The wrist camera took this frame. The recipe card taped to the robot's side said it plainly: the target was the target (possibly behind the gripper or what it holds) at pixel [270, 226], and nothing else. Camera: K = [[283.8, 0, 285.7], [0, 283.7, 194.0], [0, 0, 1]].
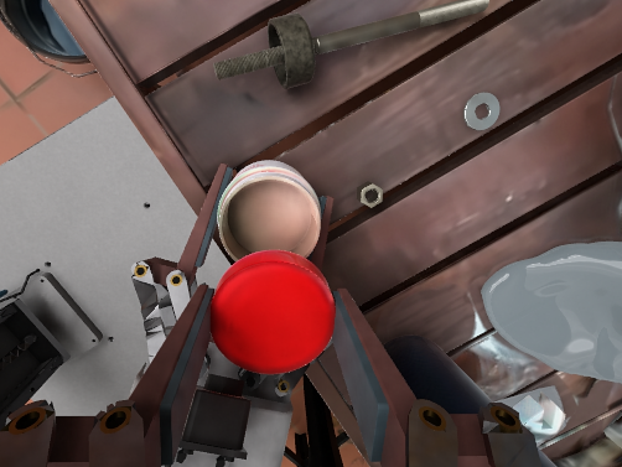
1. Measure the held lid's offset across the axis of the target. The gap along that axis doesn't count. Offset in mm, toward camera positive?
-34.8 mm
